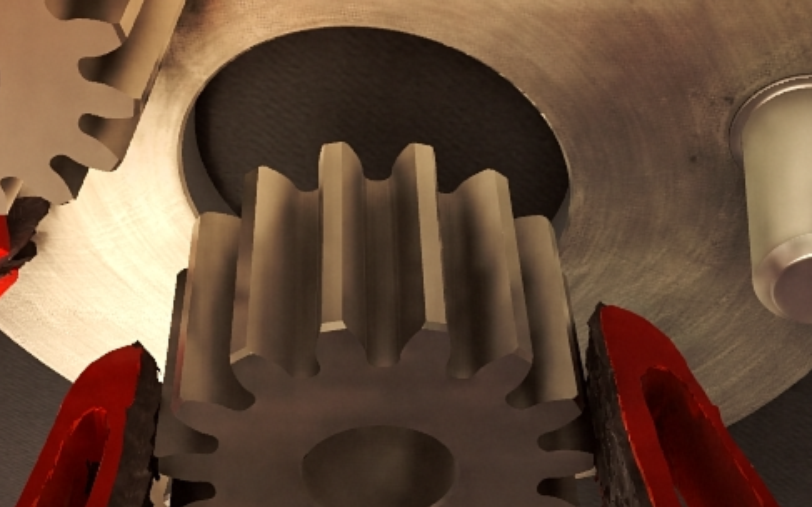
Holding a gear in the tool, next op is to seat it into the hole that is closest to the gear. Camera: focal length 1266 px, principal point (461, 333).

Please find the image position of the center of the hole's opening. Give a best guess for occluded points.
(374, 192)

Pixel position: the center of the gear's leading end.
(373, 292)

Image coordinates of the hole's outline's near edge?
(405, 34)

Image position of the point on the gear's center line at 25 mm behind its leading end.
(378, 472)

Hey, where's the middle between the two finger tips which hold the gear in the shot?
(374, 331)

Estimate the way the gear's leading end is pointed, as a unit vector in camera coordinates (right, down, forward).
[-0.07, -0.72, 0.69]

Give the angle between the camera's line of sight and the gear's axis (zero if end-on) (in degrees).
44°

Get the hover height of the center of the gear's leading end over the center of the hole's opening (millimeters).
26.2 mm

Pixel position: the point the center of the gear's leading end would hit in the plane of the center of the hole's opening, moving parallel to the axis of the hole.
(403, 137)

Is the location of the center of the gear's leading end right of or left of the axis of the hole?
right

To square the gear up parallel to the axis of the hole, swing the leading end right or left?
right

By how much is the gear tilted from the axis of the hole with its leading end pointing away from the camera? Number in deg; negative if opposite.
5

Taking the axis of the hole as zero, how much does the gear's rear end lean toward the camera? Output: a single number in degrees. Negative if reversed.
5

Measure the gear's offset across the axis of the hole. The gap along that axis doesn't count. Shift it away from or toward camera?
Away
